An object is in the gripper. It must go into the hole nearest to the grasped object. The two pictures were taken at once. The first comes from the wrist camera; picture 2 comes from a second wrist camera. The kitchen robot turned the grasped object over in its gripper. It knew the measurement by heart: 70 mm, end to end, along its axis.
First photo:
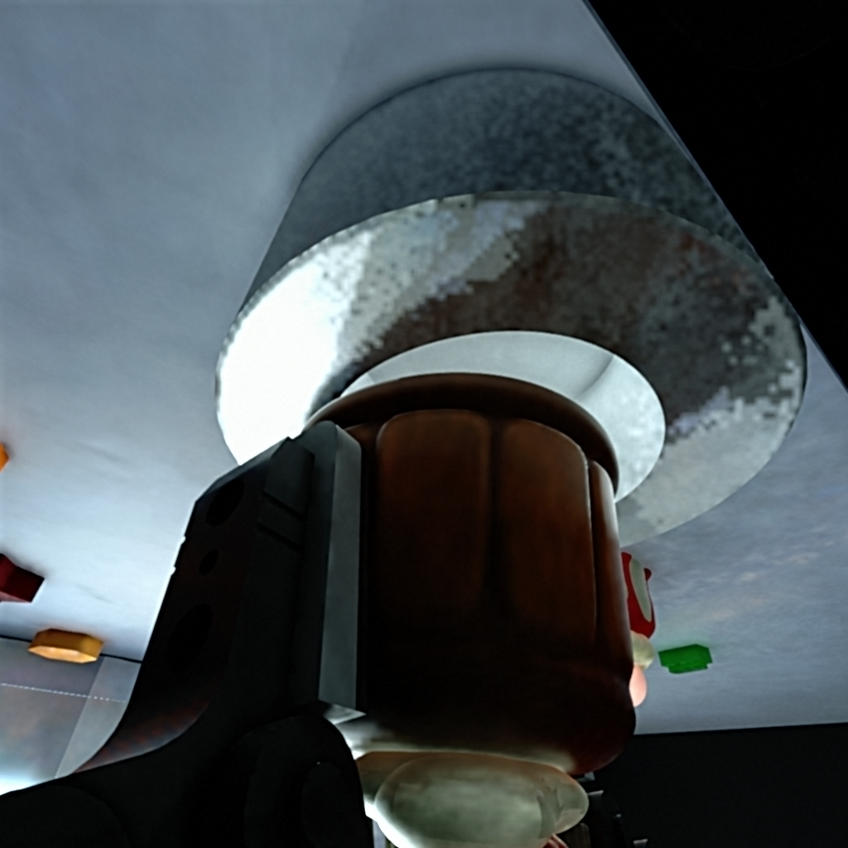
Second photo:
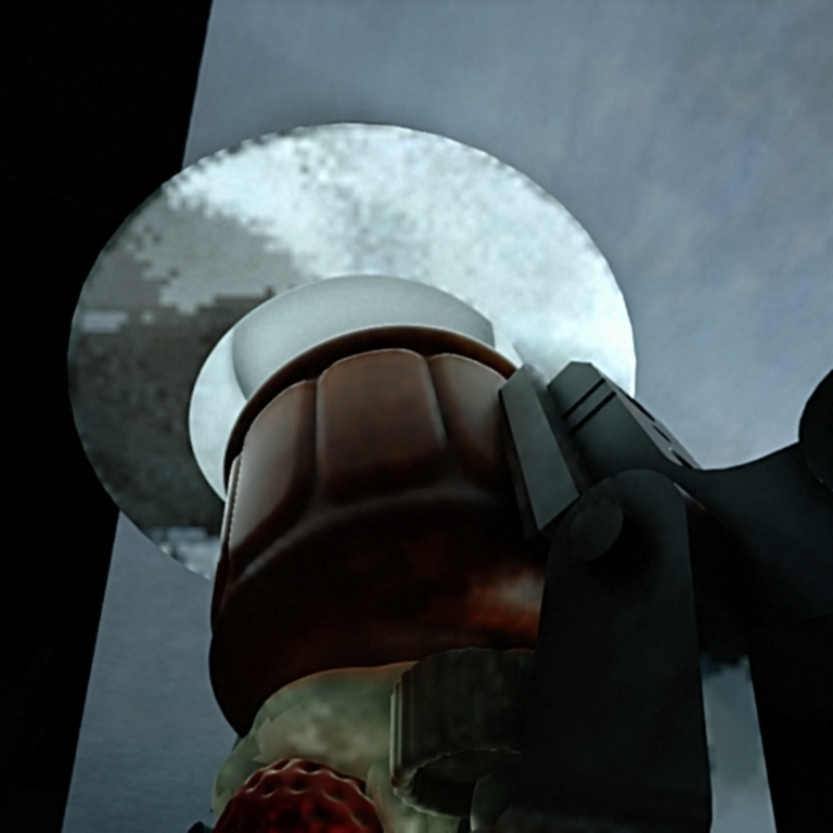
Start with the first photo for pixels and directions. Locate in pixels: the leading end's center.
(454, 476)
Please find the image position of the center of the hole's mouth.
(490, 460)
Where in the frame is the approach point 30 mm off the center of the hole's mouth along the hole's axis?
(497, 613)
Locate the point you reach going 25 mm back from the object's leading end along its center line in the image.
(449, 601)
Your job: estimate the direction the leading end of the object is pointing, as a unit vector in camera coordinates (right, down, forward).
[0.07, -0.79, 0.61]
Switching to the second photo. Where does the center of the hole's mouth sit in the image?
(368, 439)
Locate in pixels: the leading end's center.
(394, 468)
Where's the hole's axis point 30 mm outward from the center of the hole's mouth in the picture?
(370, 554)
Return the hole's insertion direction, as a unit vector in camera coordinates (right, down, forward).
[-0.09, -0.52, 0.85]
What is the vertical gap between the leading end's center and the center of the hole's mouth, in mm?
2.2 mm
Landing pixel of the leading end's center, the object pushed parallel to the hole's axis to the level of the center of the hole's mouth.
(394, 462)
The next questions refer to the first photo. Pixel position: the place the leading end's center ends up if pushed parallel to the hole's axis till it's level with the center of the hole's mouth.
(454, 467)
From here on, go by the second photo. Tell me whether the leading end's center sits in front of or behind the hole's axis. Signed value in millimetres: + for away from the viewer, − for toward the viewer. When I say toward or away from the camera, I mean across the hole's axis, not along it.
+6.0
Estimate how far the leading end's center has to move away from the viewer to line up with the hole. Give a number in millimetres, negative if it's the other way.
-6.0
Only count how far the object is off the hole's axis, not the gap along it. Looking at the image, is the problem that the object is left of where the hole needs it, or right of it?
It's right of it.
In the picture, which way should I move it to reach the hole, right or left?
left
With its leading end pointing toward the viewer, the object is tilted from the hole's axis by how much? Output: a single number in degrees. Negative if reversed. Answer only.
+1
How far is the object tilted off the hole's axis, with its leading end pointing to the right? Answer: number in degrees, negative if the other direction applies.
-2
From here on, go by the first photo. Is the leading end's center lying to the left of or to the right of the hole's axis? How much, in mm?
Left, 7.4 mm
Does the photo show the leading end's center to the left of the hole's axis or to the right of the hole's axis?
Left
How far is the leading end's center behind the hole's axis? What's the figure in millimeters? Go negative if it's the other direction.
+2.3
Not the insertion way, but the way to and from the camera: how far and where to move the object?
2.3 mm closer to the camera
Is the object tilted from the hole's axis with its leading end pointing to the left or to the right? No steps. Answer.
Right
